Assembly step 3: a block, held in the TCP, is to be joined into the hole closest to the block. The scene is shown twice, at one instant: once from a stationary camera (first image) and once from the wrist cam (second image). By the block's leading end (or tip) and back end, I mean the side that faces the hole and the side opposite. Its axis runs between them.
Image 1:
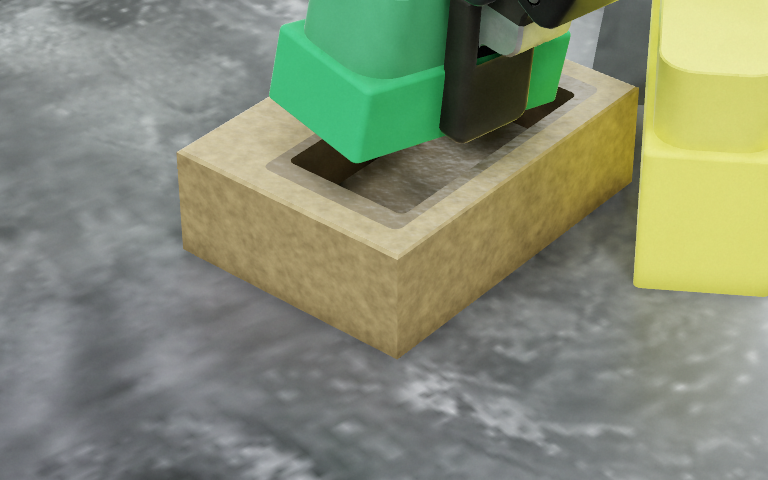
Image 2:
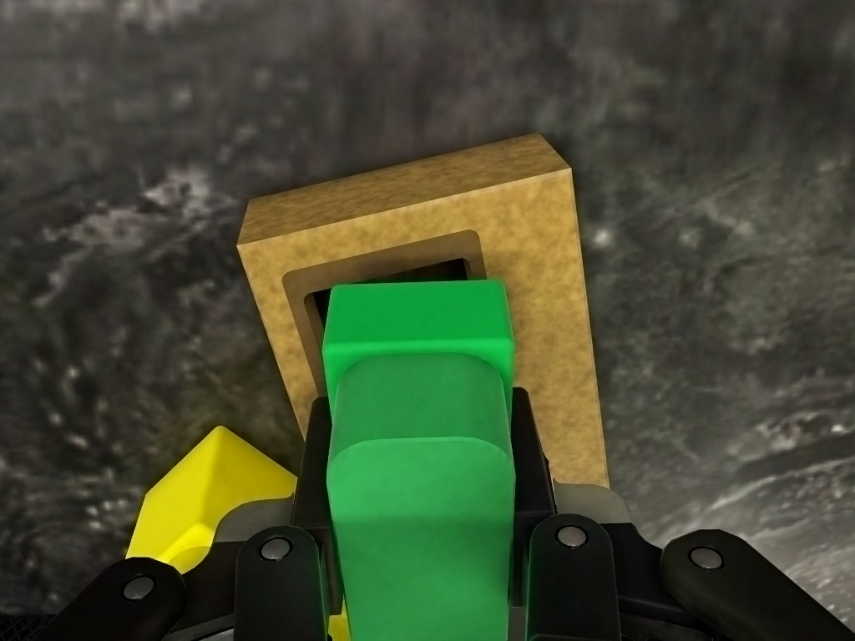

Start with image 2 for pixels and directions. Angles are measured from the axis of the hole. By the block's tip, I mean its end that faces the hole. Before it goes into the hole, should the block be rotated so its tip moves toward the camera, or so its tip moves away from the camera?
It should be rotated so its tip moves away from the camera.
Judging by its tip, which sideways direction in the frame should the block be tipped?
Left
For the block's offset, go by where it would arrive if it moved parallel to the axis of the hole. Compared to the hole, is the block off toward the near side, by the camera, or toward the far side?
Toward the near side, 6.5 mm.
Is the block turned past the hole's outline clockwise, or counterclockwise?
clockwise
